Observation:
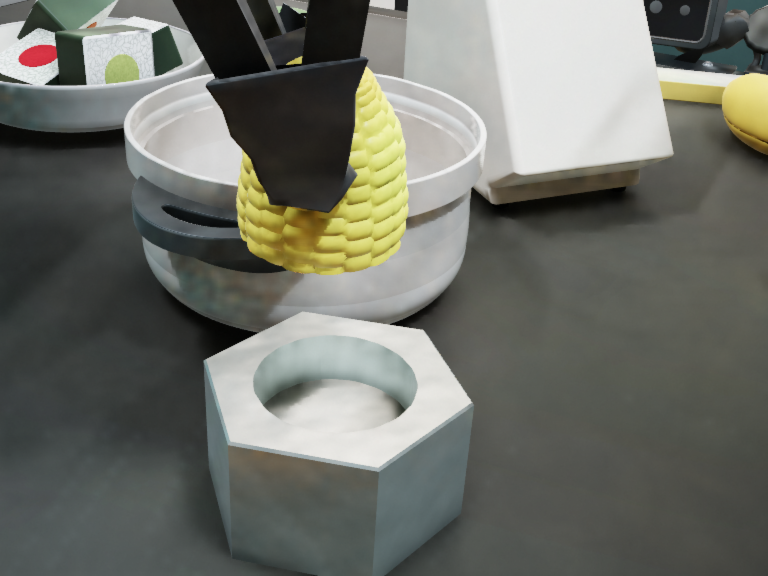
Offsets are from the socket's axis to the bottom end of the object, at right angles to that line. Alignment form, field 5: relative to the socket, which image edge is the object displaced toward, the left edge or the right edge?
Left edge

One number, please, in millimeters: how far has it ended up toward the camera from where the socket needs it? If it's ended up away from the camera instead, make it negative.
-6 mm

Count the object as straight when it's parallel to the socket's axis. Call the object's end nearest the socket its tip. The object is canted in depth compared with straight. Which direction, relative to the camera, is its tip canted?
Away from the camera

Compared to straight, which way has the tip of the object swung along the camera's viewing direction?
Away from the camera

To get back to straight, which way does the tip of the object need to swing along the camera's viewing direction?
Toward the camera
